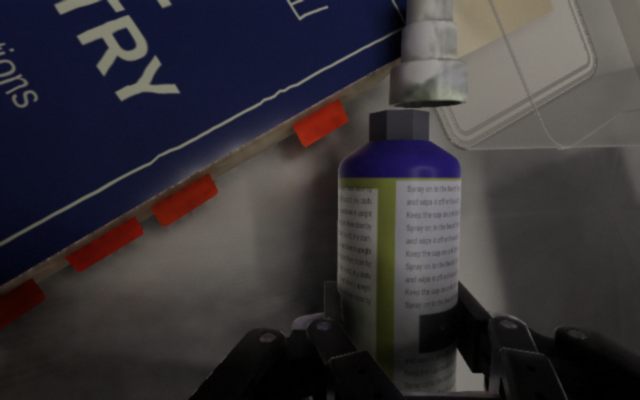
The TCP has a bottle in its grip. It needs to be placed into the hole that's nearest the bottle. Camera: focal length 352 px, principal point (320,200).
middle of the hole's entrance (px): (426,104)
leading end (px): (398,114)
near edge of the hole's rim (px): (428,100)
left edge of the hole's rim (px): (393,105)
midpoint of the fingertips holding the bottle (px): (389,297)
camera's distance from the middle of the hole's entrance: 15.8 cm
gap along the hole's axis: 4.0 mm
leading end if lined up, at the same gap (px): (426,114)
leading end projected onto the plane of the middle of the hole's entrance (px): (398,105)
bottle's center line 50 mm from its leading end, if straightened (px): (396,230)
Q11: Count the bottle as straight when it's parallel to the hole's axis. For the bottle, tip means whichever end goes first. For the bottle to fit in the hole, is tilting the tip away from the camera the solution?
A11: No
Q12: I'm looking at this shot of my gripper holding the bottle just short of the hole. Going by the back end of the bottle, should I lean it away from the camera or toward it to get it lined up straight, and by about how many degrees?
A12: Away from the camera, 6°
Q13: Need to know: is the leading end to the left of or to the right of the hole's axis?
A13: left
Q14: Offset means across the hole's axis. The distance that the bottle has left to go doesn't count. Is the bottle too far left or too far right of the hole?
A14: left
